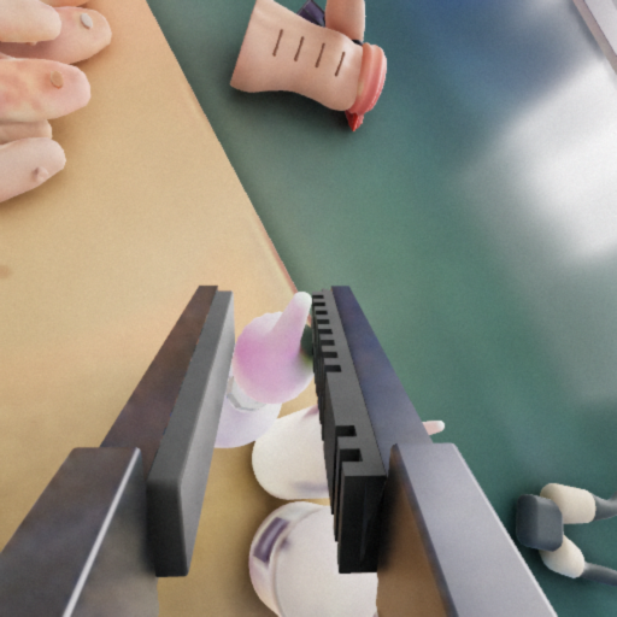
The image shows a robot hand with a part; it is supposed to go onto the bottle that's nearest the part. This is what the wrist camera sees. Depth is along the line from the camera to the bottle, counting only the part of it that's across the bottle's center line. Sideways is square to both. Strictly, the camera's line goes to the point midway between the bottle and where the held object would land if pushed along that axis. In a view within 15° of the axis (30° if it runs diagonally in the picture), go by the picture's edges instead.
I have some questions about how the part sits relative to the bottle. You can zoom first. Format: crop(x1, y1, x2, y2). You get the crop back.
crop(150, 180, 470, 500)
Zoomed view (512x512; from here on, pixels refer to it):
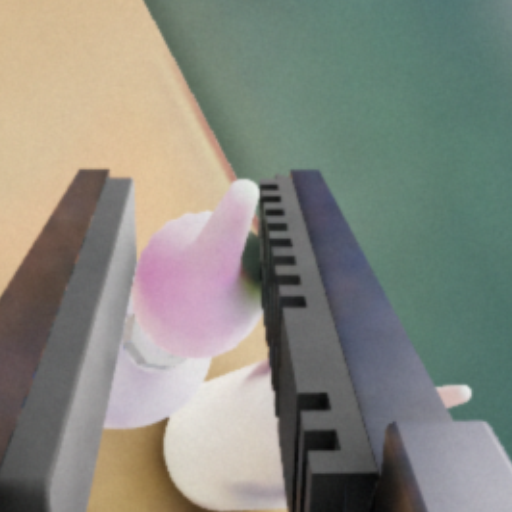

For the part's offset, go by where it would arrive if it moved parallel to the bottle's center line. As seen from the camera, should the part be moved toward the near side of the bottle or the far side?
far

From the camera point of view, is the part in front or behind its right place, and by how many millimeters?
In front, 8.0 mm

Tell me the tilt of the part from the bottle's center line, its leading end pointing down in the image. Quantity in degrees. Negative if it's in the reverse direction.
11

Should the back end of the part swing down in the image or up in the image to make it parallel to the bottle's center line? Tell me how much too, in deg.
Down, 11°

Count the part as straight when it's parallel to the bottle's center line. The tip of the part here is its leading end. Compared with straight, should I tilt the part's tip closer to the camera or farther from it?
Closer to the camera.

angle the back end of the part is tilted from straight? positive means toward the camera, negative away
+8°
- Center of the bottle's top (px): x=164, y=331
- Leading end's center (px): x=194, y=296
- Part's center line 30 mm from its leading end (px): x=231, y=209
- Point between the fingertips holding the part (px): x=200, y=220
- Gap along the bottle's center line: 42.8 mm
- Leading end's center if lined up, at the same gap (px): x=254, y=292
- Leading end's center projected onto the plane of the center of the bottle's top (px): x=119, y=336
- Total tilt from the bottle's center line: 13°
